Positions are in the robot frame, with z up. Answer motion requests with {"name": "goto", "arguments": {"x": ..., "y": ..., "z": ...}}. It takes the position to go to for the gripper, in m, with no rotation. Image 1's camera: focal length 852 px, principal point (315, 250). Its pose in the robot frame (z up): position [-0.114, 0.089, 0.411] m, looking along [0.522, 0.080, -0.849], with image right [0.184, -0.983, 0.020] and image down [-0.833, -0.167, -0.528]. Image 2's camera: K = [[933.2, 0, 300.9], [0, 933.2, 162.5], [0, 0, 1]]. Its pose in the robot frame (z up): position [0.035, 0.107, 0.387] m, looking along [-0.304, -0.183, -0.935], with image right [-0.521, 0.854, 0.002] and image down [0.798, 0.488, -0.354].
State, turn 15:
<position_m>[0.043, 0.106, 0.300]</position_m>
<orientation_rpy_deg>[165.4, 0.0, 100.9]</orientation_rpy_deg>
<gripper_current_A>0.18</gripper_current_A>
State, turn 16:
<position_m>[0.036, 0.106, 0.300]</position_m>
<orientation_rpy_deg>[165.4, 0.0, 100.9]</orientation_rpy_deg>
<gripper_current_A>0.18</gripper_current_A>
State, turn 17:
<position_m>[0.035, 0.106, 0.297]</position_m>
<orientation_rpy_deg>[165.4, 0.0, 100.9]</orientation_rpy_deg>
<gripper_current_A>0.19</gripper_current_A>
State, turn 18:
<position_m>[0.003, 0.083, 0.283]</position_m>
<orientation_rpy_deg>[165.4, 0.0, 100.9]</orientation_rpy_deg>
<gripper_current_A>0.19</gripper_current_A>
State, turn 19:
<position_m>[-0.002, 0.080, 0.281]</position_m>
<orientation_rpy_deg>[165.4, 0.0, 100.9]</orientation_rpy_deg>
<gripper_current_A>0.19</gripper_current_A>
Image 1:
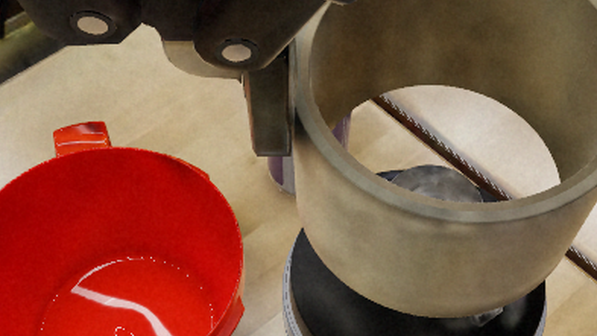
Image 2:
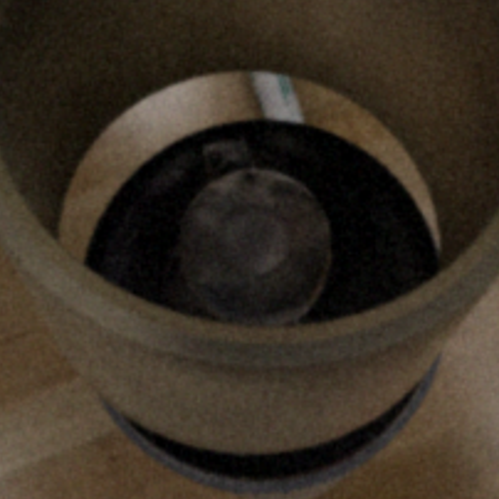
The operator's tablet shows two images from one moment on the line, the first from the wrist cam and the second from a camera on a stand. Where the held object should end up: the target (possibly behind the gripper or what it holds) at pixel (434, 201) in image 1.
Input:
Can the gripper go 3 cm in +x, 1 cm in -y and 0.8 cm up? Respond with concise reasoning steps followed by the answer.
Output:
Now at [-0.002, 0.080, 0.281]
Move by [0.030, -0.010, 0.008]
x: -0.002 + 0.030 = 0.028
y: 0.080 - 0.010 = 0.070
z: 0.281 + 0.008 = 0.289
Answer: {"name": "goto", "arguments": {"x": 0.028, "y": 0.070, "z": 0.289}}
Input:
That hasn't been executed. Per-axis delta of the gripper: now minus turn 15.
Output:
[-0.045, -0.026, -0.019]
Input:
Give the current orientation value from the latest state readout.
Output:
[165.4, 0.0, 100.9]
